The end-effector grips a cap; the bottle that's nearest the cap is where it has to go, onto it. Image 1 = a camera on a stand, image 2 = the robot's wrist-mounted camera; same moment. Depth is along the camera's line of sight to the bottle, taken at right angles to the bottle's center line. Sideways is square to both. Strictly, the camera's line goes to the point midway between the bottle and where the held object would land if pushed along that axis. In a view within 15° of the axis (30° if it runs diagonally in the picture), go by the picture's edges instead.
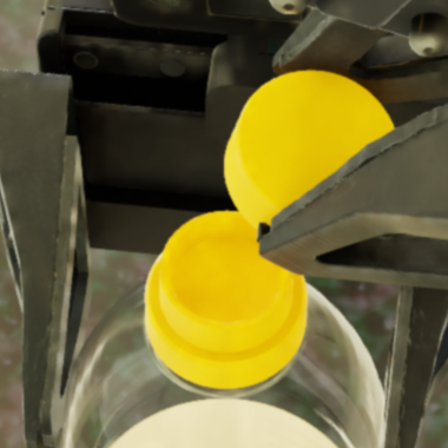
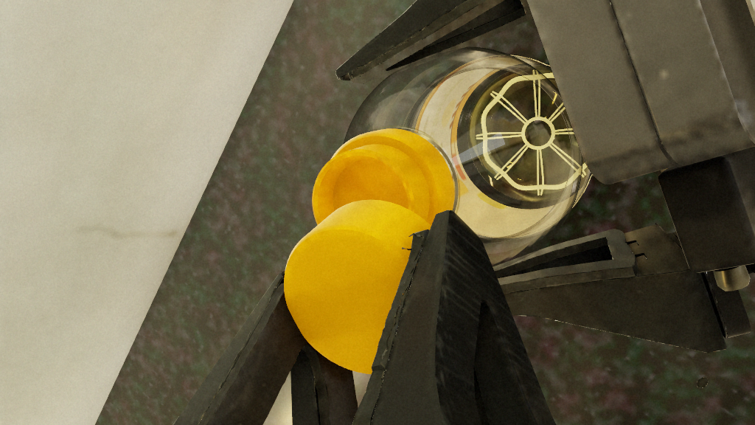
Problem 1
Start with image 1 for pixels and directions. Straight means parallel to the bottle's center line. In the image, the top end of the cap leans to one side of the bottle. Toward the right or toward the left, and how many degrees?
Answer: Toward the right, 9.8°
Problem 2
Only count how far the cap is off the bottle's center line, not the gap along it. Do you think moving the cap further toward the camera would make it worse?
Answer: No
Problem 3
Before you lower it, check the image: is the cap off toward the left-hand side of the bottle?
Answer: No
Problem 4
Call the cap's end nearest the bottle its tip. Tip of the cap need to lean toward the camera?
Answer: Yes
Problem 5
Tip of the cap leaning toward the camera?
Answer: No
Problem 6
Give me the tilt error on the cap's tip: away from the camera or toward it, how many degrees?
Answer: Away from the camera, 6.5°
